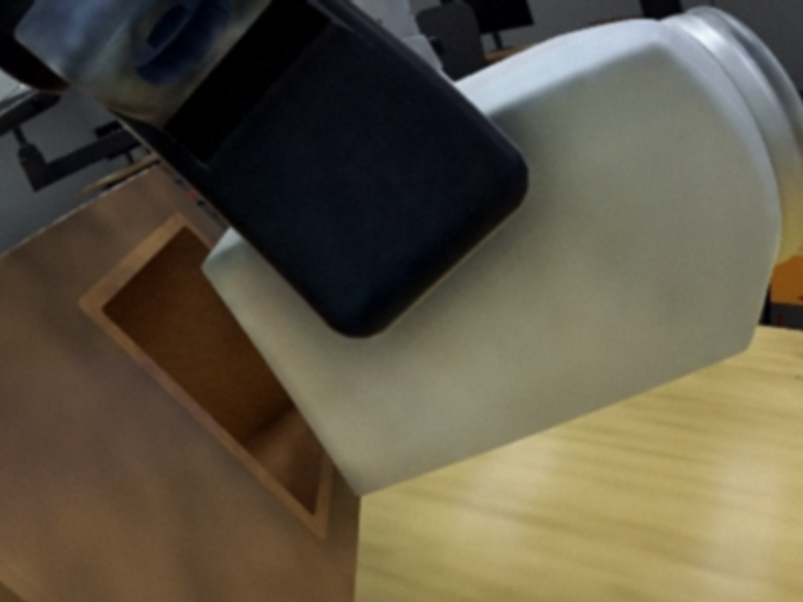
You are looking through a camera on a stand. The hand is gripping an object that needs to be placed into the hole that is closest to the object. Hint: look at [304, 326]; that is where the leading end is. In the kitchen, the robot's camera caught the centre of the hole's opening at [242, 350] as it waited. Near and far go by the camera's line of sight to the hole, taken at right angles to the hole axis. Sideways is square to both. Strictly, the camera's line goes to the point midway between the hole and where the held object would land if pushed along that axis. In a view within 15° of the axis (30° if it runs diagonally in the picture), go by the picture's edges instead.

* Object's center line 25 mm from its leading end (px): [477, 244]
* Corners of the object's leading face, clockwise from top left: [257, 188], [368, 363], [356, 501], [196, 267]
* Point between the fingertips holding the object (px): [465, 262]
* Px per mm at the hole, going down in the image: 7.3
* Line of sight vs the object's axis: 71 deg
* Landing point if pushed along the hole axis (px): [254, 364]
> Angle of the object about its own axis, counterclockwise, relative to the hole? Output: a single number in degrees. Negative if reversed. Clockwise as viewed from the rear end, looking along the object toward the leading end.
1
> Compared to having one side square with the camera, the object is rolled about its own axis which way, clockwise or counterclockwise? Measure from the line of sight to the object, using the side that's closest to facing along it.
Counterclockwise
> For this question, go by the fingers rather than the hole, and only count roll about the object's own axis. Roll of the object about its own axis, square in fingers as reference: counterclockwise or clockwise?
Counterclockwise
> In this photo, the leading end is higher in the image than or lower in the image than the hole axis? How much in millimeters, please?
2.5 mm lower
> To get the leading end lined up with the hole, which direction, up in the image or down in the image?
Up
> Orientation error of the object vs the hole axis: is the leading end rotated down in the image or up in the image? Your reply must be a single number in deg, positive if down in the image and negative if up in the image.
-11
